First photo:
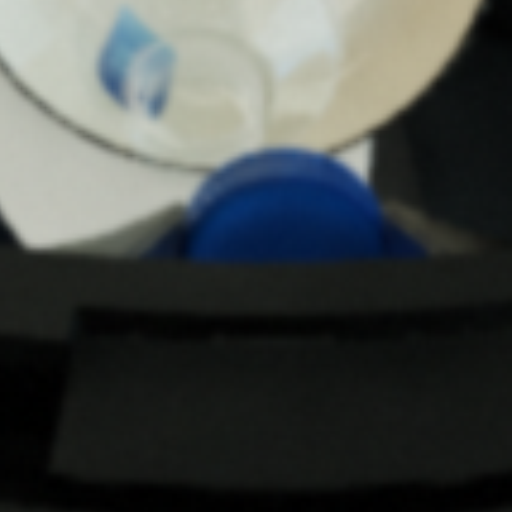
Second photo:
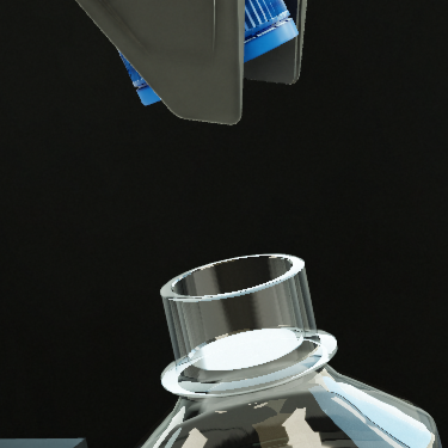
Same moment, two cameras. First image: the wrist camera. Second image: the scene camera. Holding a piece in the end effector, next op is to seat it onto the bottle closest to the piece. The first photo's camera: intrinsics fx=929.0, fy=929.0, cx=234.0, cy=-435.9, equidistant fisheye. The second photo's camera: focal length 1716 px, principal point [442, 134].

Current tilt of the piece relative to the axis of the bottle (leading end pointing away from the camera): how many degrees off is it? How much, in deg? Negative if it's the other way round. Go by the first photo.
15
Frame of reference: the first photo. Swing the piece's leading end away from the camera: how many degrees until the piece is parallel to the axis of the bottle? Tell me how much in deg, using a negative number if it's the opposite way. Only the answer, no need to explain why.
-15
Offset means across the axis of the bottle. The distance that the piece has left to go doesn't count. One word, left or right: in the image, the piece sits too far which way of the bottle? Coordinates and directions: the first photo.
right
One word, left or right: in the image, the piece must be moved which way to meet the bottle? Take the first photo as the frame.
left
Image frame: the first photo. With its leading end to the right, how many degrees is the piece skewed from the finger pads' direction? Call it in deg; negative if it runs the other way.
0
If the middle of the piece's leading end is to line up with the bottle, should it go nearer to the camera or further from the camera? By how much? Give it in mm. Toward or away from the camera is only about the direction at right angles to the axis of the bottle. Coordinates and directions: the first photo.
2.3 mm further
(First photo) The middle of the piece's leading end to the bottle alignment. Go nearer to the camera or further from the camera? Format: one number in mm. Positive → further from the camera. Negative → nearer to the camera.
2.3
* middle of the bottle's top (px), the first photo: [193, 133]
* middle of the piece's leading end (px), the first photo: [282, 234]
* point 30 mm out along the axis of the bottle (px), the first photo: [179, 220]
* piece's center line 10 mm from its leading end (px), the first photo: [283, 257]
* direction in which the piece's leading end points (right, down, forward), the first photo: [0.04, 0.33, 0.94]
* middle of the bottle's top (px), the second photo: [232, 275]
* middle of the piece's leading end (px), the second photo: [221, 69]
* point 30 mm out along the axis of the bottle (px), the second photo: [200, 116]
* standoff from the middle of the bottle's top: 35.2 mm
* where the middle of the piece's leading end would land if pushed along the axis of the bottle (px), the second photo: [256, 247]
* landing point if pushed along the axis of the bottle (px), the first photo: [281, 129]
